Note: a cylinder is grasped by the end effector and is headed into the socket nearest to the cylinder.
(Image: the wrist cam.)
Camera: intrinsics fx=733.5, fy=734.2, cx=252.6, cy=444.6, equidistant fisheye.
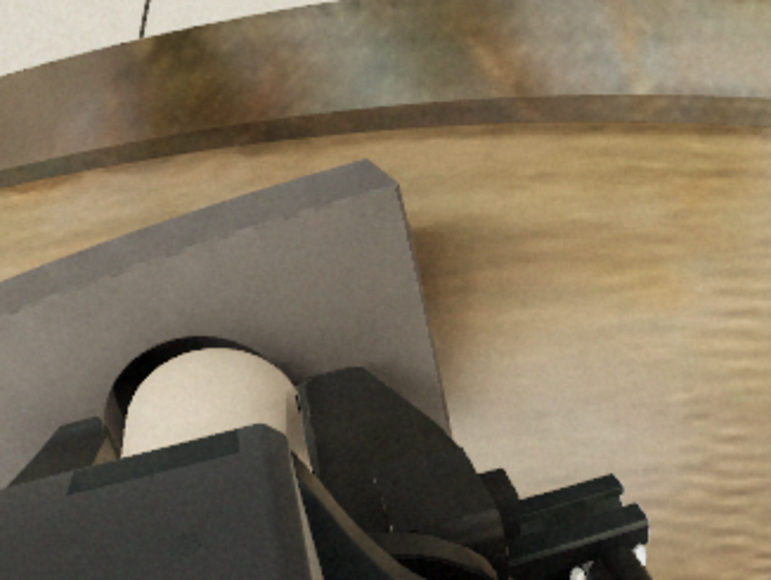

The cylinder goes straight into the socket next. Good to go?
Not yet. Shift the cylinder 2.8 mm to the left. Then slide it straight in.
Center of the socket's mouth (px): (199, 422)
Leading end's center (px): (215, 426)
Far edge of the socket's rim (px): (201, 499)
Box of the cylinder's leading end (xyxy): [126, 347, 303, 497]
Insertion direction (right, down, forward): [-0.07, -0.52, 0.85]
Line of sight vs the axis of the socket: 30°
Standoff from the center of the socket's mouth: 1.9 mm
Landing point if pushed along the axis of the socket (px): (215, 421)
